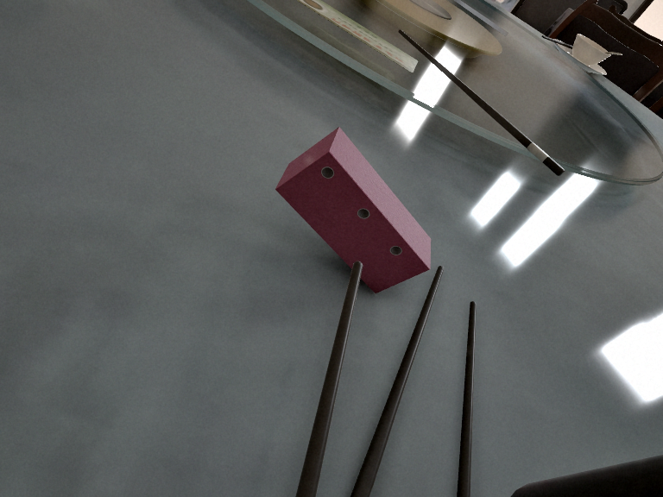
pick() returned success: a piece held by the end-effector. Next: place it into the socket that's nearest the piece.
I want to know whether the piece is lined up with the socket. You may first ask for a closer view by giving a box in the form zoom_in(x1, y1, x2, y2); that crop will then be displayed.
zoom_in(290, 180, 450, 340)
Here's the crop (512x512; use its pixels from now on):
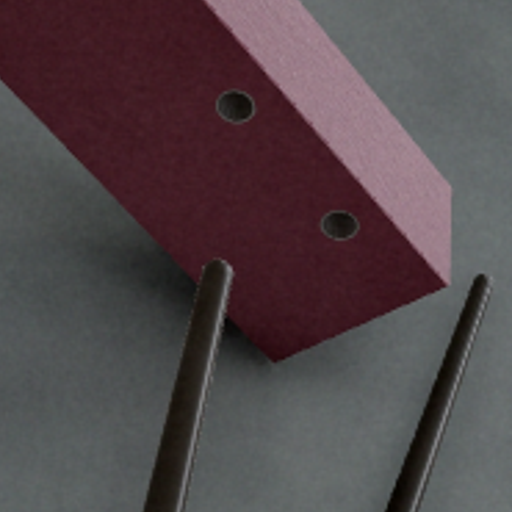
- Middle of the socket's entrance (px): (235, 106)
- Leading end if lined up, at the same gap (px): (204, 245)
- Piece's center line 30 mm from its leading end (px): (182, 430)
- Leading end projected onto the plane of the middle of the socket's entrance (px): (248, 126)
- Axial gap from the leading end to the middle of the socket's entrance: 35 mm
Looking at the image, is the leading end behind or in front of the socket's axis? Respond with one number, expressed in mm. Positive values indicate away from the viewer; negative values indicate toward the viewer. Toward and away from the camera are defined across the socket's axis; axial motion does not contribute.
+3
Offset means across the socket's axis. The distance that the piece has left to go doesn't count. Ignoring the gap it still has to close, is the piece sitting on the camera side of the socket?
No
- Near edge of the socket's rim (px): (238, 92)
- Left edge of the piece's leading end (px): (203, 263)
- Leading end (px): (218, 266)
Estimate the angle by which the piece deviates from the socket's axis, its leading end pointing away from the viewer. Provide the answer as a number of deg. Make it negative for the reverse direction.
-4
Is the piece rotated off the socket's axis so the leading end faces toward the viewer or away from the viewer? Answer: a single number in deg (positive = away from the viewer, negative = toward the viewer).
-4
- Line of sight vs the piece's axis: 45°
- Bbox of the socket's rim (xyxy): [218, 92, 252, 120]
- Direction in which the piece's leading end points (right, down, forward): [0.20, -0.67, 0.71]
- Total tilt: 4°
